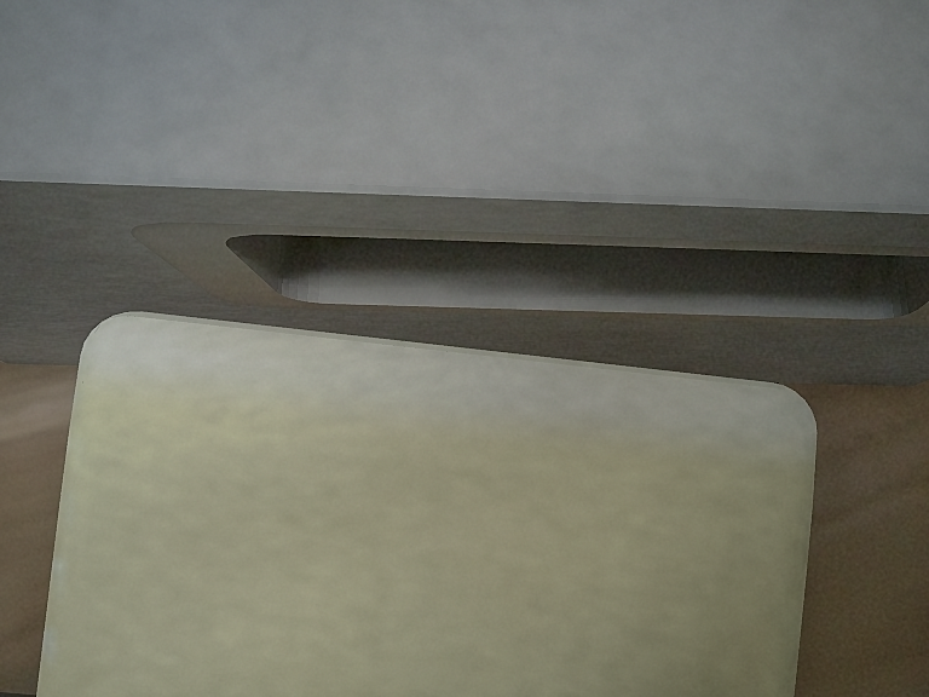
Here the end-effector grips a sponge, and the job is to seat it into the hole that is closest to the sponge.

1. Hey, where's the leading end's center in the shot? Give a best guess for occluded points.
(475, 350)
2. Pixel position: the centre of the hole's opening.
(602, 282)
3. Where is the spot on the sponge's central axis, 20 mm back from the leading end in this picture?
(454, 541)
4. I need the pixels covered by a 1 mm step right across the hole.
9.4
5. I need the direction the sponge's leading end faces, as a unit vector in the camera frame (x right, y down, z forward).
[0.11, -0.99, 0.05]
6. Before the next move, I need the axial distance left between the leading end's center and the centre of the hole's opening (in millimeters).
7.8
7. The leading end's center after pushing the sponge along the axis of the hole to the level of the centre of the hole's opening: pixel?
(475, 279)
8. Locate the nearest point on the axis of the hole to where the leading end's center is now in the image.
(605, 352)
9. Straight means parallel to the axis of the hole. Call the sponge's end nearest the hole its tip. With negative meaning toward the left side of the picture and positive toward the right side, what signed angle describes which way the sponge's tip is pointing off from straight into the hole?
+7°
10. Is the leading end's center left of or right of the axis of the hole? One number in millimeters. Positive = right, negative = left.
-13.6
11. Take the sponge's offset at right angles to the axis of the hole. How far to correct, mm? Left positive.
-13.6 mm
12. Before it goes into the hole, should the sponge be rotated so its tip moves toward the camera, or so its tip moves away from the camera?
It should be rotated so its tip moves away from the camera.
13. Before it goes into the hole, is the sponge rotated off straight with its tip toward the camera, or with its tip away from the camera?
It's rotated with its tip toward the camera.
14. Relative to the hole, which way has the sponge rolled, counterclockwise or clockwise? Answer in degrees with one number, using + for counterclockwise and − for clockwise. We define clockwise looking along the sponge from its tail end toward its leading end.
-2
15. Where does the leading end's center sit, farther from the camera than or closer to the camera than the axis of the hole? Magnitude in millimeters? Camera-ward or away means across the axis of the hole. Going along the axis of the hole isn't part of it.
1.5 mm closer
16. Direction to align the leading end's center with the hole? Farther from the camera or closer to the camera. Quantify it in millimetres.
1.5 mm farther
